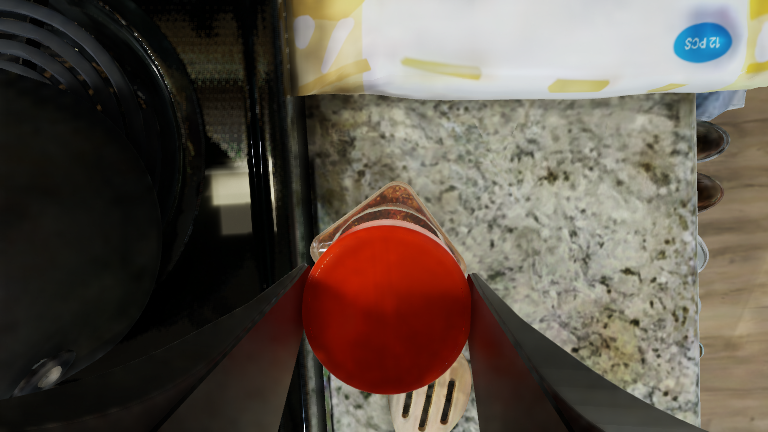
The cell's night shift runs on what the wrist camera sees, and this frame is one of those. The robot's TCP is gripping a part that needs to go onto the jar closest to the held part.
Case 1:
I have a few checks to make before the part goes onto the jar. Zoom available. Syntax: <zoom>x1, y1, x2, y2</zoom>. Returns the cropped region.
<zoom>240, 132, 540, 432</zoom>
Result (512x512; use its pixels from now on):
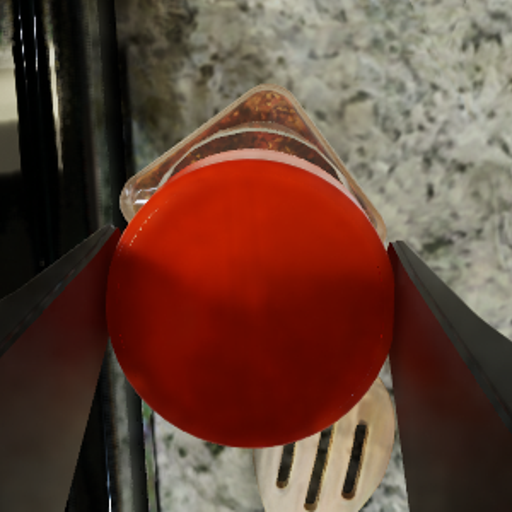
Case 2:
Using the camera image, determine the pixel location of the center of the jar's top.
[254, 244]
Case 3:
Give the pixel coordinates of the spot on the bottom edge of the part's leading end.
[252, 406]
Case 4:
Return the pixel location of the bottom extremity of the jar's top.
[254, 357]
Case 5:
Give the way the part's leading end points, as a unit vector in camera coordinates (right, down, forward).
[0.03, -0.05, 1.00]
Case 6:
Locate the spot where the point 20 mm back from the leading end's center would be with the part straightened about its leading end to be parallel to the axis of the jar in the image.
[251, 305]
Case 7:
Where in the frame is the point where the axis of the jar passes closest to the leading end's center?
[254, 248]
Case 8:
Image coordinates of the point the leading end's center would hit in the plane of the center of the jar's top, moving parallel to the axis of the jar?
[252, 274]
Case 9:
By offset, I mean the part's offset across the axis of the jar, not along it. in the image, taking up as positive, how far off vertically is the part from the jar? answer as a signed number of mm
-7 mm
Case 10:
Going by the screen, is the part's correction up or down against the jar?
The correction is up on the screen.
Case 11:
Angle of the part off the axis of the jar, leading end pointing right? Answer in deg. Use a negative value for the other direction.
0
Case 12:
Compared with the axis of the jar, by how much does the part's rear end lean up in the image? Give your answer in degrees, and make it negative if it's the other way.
0
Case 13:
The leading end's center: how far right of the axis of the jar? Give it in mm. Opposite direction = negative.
0
